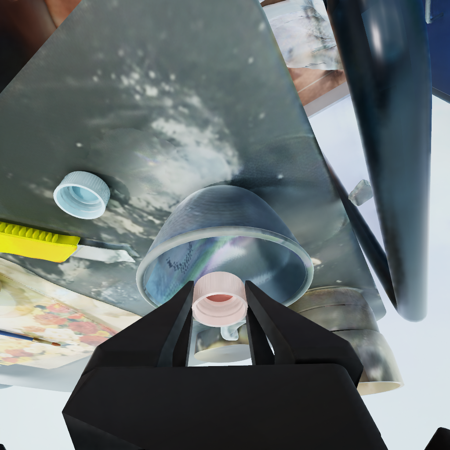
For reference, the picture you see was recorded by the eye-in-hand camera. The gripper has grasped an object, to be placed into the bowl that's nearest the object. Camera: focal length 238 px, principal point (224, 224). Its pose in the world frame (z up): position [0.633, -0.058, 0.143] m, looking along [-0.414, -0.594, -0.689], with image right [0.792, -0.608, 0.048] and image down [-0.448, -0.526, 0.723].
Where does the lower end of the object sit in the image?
(219, 287)
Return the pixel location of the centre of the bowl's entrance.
(226, 289)
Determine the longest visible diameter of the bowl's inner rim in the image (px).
166 px
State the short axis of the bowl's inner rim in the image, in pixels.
84 px
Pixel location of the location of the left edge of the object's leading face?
(194, 289)
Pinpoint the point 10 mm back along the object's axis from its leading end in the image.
(219, 301)
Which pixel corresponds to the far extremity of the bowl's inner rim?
(226, 321)
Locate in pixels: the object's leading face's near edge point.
(218, 270)
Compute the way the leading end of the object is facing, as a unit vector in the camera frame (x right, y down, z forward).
[-0.04, -0.57, 0.82]
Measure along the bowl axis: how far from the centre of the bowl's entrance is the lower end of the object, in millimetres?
2.9 mm
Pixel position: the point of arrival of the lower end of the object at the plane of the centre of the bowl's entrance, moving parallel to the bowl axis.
(219, 283)
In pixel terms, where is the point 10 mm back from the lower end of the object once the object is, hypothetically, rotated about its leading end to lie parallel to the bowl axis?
(219, 303)
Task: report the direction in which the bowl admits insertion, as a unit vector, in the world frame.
[0.00, 0.00, -1.00]
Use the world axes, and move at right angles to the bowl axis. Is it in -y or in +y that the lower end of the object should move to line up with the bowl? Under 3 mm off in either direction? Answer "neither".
-y
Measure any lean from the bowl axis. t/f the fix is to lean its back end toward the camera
false
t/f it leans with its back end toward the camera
true
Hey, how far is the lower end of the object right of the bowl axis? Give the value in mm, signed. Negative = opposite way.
-4.2
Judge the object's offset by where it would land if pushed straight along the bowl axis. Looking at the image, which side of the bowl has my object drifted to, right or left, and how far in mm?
Left, 4.2 mm
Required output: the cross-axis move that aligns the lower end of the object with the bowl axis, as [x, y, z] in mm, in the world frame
[-1.1, -8.6, 0.0]
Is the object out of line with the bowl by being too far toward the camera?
Yes
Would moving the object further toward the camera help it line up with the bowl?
No
